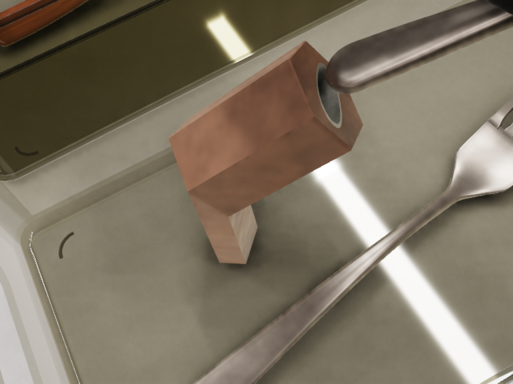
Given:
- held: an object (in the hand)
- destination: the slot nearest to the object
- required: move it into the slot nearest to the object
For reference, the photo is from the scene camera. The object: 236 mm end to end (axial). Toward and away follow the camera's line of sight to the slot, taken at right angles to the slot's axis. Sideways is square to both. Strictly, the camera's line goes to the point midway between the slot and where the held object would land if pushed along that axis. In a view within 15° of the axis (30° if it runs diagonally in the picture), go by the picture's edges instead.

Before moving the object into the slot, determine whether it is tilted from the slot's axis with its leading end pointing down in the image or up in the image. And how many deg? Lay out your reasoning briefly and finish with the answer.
Leading end at (326, 78)
30 mm back along its center line: (428, 37)
If it were straight, that would be at (418, 20)
The difference has a component of 19.2 px down in the image
At about 3.8 px/mm, that's 19.2 / 3.8 = 5.1 mm
Its tail end leans asin(5.1 / 30) = 10° that way, so its leading end points up in the image
Answer: Up, 10°
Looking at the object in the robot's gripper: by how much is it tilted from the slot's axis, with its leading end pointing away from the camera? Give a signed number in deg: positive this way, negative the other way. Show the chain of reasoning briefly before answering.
If it were straight, the object would be seen about 69° from end-on
It's seen about 74° from end-on
Its tail end leans 74 - 69 = 5° farther from the camera, so its leading end points closer to the camera
Answer: -5
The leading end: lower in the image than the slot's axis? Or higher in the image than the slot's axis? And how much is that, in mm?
Higher, 4.1 mm
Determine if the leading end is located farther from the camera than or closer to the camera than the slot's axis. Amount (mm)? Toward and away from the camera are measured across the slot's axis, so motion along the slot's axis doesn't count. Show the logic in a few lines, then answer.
Leading end at (326, 78), slot at (328, 93)
Gap along the axis ≈ 2.7 mm
Pushed straight in, it lands at (318, 83)
Its miss has a component of 3.2 px closer to the camera
Scale that way ≈ 1.28 px/mm
Offset = 3.2 / 1.28 = 2.5 mm
Answer: Closer, 2.5 mm
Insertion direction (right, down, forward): [-0.75, 0.41, 0.51]
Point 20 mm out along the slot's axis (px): (387, 58)
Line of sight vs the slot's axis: 69°
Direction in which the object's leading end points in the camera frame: [-0.86, 0.29, 0.42]
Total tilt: 11°
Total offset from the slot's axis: 4.8 mm
